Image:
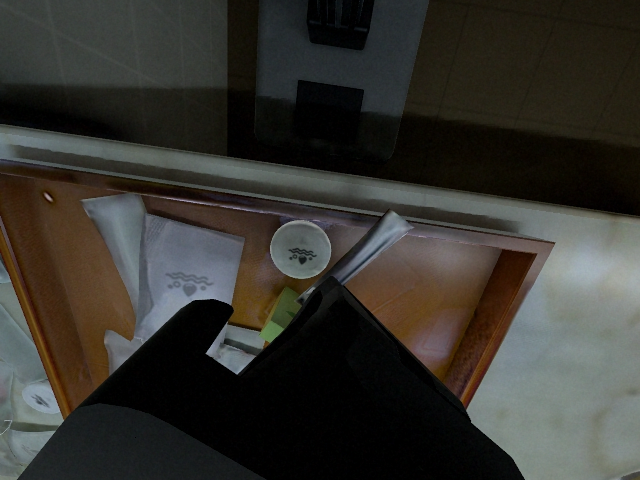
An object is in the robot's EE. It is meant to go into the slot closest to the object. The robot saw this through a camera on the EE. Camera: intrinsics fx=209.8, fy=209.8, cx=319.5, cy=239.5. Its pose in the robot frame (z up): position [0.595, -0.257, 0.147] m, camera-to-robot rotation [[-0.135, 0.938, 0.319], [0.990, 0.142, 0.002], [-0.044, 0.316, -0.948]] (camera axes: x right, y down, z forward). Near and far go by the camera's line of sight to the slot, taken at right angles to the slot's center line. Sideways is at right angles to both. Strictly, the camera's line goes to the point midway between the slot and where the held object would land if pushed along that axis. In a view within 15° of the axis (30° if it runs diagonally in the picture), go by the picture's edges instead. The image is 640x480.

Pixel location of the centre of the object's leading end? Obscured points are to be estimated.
(303, 308)

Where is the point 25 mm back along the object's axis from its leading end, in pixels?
(329, 284)

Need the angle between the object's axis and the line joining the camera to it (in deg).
54.5

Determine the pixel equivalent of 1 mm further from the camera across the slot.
0.9

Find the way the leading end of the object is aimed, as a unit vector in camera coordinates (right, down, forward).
[-0.65, 0.68, 0.34]

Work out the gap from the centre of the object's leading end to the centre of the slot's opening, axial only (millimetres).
12.2

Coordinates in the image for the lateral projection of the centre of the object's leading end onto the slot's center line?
(306, 304)

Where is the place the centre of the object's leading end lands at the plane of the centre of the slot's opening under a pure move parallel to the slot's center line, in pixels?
(293, 321)

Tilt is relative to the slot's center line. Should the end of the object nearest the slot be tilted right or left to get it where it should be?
right

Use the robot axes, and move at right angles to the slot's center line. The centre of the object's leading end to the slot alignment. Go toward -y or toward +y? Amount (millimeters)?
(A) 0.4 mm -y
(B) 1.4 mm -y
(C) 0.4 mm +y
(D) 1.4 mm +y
D

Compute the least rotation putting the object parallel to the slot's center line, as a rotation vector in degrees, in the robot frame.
[-2, -4, 6]

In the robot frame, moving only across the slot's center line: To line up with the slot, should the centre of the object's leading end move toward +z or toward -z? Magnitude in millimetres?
5.0 mm -z

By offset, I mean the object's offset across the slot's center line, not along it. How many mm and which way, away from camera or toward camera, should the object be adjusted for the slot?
5.2 mm away from the camera.

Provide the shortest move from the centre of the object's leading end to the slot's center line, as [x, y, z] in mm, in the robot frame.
[0.7, 1.4, -5.0]

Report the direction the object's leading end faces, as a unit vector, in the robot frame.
[0.84, -0.54, -0.08]

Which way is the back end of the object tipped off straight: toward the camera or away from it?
The back end is tipped toward the camera.

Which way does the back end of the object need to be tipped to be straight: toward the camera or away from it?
The back end needs to be tipped away from the camera.
